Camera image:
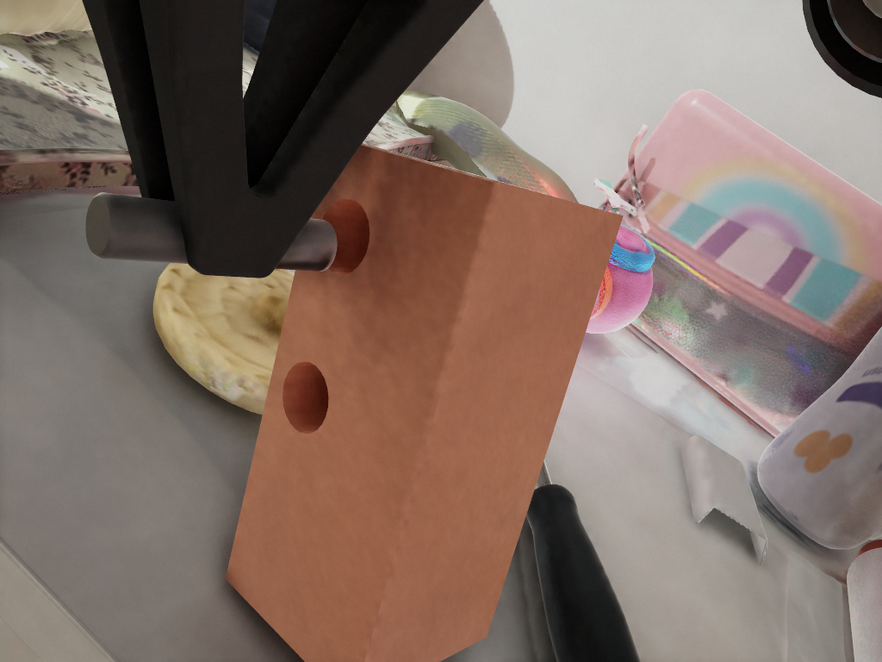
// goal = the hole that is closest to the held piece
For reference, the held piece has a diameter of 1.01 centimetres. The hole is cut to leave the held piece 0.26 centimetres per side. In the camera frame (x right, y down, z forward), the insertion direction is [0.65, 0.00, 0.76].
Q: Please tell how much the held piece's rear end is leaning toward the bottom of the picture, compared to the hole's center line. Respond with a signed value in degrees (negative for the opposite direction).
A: 1

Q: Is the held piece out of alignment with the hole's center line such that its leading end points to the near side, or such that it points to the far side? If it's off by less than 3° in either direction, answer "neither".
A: neither

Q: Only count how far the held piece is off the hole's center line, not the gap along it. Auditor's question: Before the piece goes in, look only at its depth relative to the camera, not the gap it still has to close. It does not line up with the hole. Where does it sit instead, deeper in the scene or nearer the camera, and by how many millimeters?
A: Deeper in the scene, 1 mm

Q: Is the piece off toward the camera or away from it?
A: away

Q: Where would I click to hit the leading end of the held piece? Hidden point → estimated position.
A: (326,246)

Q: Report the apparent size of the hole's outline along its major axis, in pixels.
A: 77 px

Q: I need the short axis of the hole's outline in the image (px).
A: 51 px

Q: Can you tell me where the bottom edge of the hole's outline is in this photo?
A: (339,274)

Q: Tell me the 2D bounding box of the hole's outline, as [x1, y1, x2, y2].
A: [318, 198, 369, 274]

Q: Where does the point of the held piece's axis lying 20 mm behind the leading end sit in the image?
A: (238,238)

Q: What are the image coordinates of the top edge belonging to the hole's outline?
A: (347,198)

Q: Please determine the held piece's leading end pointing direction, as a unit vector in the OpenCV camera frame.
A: [0.67, -0.02, 0.74]

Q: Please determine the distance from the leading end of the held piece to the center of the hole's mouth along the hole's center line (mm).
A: 4 mm

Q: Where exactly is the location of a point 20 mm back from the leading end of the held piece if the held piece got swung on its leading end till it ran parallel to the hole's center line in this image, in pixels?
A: (239,235)

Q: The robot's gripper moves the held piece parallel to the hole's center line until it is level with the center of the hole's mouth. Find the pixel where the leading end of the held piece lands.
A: (340,247)
